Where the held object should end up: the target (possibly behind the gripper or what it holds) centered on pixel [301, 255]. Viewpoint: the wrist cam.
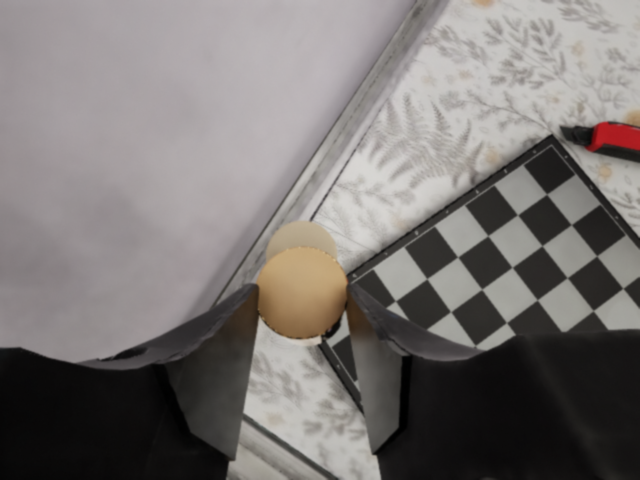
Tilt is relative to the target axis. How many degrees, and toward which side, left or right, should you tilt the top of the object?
2 degrees, right
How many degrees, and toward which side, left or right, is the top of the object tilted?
2 degrees, left
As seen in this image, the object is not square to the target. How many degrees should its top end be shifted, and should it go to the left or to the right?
2 degrees, to the right
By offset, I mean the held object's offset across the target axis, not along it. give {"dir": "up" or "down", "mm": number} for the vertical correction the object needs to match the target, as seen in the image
{"dir": "up", "mm": 28.9}
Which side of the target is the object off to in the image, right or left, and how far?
Right, 4.1 mm
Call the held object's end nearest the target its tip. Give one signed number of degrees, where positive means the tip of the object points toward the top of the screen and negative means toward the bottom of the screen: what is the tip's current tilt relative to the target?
-14
